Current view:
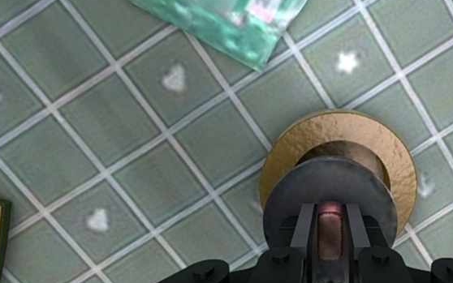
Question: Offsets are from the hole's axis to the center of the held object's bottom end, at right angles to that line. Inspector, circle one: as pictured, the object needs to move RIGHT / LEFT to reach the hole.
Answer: Right
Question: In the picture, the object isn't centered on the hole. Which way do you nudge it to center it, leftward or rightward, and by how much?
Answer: Rightward, 6.7 mm
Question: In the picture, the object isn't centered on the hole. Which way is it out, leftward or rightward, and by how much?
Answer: Leftward, 6.7 mm
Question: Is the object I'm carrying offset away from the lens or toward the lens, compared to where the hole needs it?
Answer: It's offset toward the lens.
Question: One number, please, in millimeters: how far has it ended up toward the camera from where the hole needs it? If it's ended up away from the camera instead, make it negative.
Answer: +2.3 mm
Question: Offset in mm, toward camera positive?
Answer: 2.3 mm
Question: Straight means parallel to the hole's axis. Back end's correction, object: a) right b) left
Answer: a
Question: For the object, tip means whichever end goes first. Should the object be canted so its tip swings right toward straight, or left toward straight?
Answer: Left
